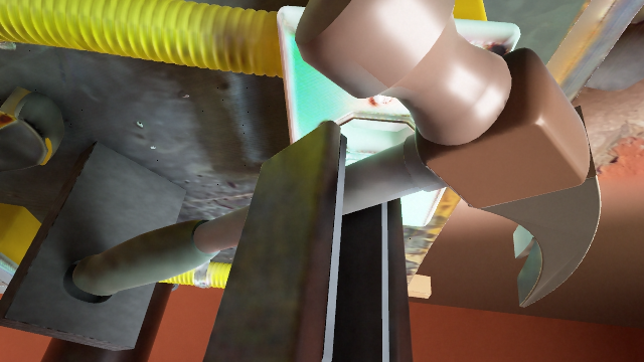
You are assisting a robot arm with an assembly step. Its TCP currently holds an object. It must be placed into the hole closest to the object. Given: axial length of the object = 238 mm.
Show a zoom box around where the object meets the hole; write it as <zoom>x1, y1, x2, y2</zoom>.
<zoom>40, 152, 250, 362</zoom>
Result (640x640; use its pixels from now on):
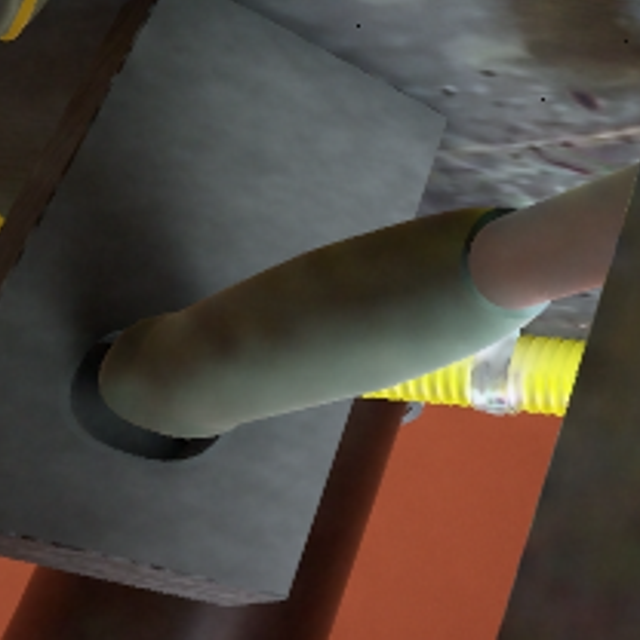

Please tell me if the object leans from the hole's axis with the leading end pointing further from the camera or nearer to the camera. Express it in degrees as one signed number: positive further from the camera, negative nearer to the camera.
7

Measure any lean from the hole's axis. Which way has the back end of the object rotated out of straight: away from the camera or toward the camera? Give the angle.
Toward the camera, 7°
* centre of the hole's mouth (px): (156, 394)
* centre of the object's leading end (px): (174, 379)
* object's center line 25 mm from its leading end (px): (221, 363)
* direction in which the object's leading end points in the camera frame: [-0.70, 0.27, 0.66]
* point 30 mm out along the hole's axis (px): (231, 368)
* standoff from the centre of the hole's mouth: 8.9 mm
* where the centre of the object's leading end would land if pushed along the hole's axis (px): (153, 386)
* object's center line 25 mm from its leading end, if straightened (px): (239, 356)
